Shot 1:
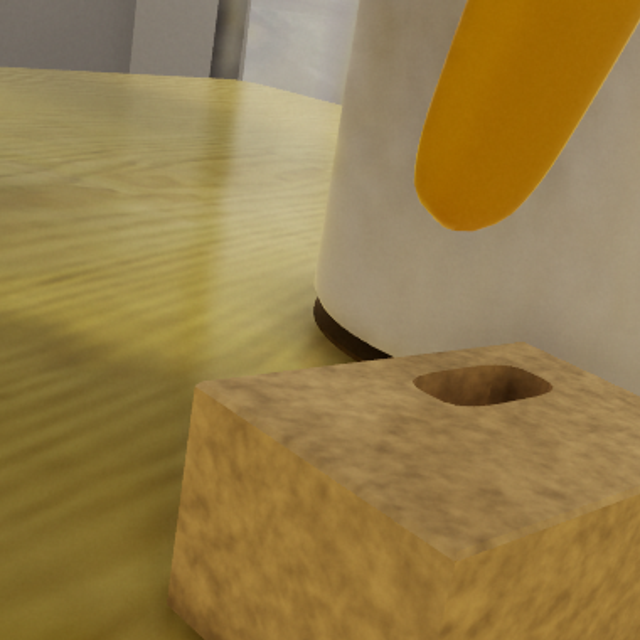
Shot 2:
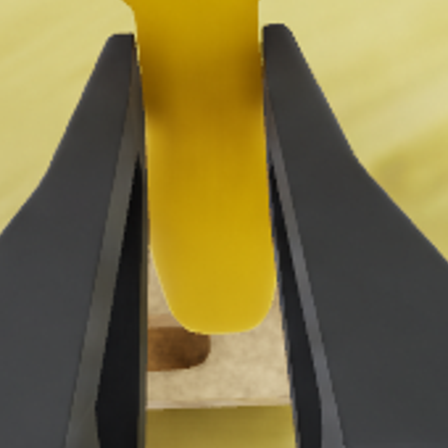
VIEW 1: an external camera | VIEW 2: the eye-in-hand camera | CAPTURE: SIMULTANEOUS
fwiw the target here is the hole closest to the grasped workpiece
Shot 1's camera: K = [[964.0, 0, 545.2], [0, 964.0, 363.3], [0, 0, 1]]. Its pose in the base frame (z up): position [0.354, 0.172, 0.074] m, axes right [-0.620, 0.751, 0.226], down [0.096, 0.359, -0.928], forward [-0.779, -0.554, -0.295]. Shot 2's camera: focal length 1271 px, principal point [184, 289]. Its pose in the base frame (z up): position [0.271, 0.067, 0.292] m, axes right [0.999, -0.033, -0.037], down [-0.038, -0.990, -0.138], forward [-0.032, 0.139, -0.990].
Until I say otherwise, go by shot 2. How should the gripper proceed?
Swing the grasped workpiece's upper end 17° toward the bottom of the picture, pivoting on its bottom. Move the grasped workpiece 13.9 mm left and 1.6 mm toward the bottom of the picture. Then push it straight in.
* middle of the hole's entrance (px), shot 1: [485, 384]
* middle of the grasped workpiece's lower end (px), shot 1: [454, 222]
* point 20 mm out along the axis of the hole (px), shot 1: [517, 244]
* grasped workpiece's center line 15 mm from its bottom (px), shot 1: [508, 109]
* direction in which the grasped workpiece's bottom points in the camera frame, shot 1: [-0.45, 0.78, 0.43]
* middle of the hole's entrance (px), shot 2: [156, 342]
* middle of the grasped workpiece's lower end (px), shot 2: [222, 322]
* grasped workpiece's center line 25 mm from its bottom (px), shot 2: [217, 264]
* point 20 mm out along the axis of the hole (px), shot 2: [149, 332]
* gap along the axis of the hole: 23.2 mm
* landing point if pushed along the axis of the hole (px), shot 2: [223, 335]
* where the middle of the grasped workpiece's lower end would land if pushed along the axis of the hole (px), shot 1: [418, 399]
